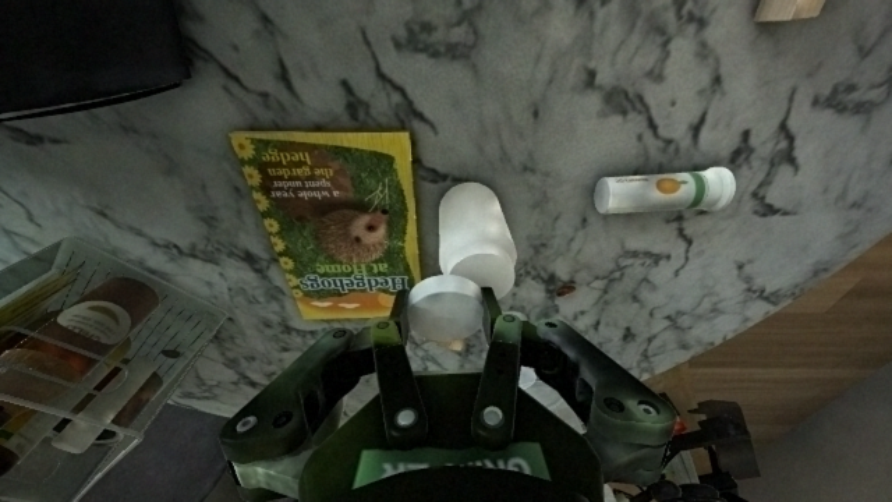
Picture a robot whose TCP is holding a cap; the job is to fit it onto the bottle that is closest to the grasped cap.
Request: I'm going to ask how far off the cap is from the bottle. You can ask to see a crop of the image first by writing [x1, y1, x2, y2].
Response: [360, 170, 580, 390]
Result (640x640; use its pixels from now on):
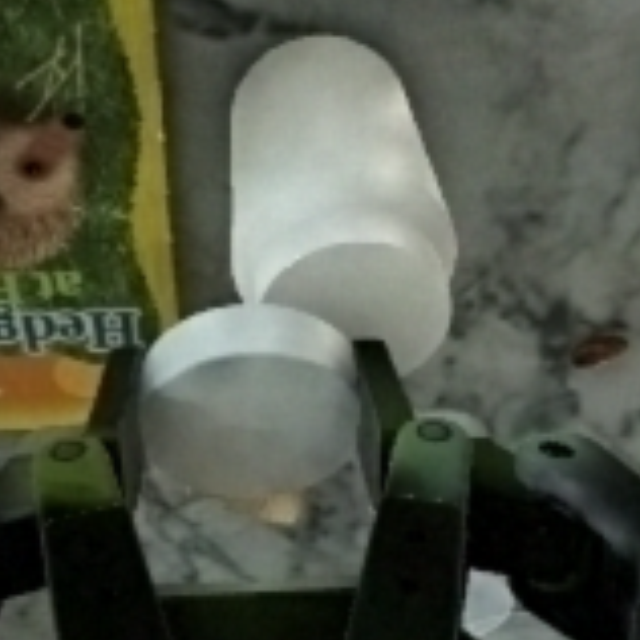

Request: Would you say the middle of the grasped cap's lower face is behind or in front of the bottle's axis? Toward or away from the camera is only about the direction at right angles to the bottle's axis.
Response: behind

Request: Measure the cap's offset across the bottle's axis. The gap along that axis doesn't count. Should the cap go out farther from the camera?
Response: No

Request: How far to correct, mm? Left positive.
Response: -23.1 mm

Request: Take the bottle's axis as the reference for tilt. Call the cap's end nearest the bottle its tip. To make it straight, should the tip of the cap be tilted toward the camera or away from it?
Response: The tip should be tilted 4° away from the camera.

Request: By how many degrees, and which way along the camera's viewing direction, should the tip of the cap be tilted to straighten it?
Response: 4° away from the camera

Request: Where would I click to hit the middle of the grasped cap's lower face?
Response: [250, 383]

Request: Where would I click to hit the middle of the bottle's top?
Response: [354, 320]

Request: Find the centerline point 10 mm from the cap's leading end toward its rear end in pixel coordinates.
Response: [252, 420]

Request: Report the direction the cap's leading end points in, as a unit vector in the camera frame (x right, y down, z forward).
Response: [-0.03, -0.63, 0.77]

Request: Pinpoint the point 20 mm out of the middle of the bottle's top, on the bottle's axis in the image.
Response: [366, 388]

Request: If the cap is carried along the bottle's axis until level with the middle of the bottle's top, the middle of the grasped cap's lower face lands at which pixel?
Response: [250, 366]

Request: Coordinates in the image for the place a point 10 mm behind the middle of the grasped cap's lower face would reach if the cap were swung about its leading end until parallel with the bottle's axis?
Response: [251, 418]
